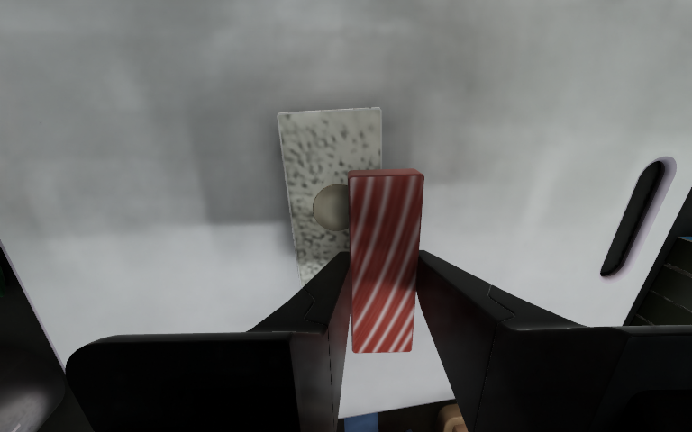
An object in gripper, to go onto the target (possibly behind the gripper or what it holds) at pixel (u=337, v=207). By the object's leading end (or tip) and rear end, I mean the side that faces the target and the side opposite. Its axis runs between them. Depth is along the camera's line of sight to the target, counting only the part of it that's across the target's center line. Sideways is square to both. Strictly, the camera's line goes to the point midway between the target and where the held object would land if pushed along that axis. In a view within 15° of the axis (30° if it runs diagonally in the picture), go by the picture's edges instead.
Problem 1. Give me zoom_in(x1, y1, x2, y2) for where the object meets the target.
zoom_in(110, 0, 530, 420)
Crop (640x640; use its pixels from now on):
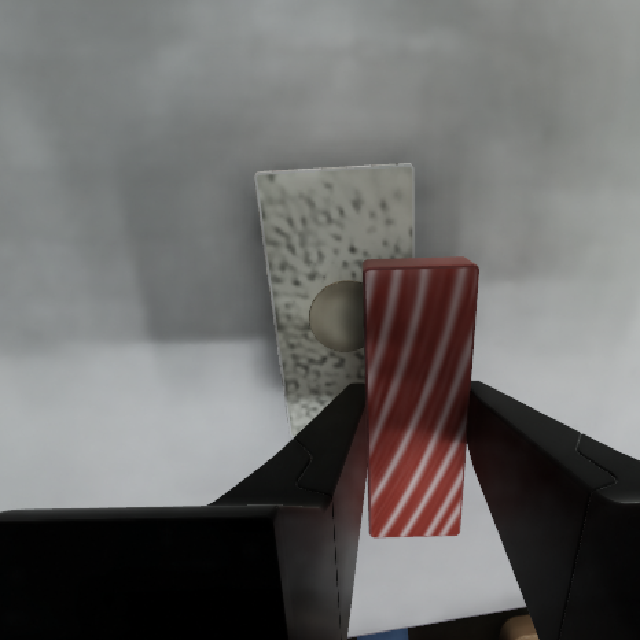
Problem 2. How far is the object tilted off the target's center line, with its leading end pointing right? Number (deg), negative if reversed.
+8
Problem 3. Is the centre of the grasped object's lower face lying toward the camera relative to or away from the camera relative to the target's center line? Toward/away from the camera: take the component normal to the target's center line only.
away
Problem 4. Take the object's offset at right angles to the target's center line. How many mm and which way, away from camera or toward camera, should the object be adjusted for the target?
27 mm toward the camera.
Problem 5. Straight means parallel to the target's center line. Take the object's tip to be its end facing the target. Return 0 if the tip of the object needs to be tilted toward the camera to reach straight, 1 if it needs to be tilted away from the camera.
0
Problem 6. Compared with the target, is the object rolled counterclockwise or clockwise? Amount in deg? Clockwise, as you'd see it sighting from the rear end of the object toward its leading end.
clockwise, 1 deg
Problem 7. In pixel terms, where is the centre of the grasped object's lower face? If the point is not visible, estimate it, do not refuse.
(412, 397)
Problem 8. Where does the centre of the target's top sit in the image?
(346, 315)
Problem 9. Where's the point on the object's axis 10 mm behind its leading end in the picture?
(417, 417)
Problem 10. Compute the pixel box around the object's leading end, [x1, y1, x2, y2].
[361, 255, 467, 509]
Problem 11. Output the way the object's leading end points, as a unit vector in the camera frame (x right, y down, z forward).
[0.00, -0.34, 0.94]
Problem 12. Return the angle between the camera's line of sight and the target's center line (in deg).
21 deg
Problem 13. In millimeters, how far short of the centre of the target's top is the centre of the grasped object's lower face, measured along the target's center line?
6 mm
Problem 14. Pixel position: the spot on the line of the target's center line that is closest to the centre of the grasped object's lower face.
(350, 323)
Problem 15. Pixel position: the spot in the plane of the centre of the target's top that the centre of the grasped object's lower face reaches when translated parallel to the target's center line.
(406, 386)
